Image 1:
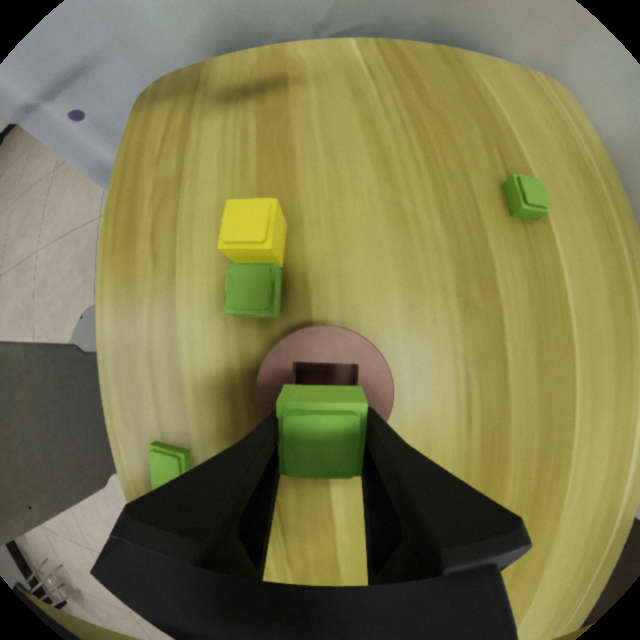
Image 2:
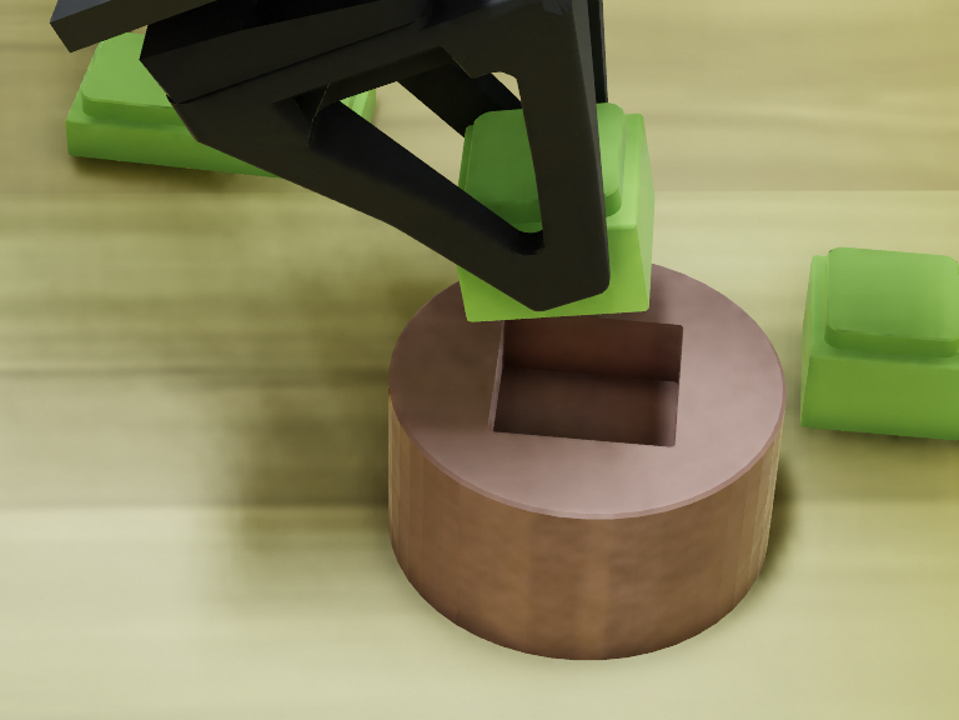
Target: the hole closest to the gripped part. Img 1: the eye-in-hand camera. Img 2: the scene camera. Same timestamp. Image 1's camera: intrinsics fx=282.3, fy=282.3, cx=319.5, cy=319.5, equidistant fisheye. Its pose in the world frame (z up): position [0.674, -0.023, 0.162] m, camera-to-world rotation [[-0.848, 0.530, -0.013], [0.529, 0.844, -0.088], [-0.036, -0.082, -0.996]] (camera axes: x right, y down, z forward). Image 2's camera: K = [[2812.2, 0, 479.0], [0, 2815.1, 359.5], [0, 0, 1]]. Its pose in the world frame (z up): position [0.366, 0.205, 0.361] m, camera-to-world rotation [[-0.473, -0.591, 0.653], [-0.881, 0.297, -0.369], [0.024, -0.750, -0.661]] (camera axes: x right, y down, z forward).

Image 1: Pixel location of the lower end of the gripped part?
(322, 420)
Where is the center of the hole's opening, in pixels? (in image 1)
(324, 395)
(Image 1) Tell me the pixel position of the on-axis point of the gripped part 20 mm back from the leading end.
(321, 444)
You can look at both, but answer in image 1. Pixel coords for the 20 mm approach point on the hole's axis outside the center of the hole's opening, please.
(323, 403)
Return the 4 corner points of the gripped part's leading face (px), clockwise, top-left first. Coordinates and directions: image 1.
(283, 384), (361, 385), (357, 451), (285, 450)
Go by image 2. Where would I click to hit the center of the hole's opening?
(587, 376)
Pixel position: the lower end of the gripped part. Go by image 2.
(562, 258)
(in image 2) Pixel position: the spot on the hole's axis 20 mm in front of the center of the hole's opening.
(593, 293)
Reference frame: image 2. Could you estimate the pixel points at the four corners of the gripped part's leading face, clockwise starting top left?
(481, 208), (655, 196), (649, 312), (466, 323)
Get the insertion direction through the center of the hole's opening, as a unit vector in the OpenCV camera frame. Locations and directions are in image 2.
[-0.02, 0.75, 0.66]
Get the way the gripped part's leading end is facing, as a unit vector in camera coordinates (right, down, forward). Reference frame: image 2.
[0.15, 0.74, 0.65]
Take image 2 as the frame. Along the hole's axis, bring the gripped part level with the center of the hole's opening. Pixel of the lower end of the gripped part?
(556, 373)
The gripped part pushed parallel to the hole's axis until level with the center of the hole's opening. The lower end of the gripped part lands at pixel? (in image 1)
(323, 406)
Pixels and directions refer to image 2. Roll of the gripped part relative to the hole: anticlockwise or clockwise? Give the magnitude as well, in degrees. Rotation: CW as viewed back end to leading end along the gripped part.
Anticlockwise, 1°
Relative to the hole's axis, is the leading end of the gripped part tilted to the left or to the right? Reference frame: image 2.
Right
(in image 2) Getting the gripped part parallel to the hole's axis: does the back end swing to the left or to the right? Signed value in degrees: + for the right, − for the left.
10
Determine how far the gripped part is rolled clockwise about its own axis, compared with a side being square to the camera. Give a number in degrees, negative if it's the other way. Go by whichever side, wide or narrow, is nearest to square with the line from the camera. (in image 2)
10
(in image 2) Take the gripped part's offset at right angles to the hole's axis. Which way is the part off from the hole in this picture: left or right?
left
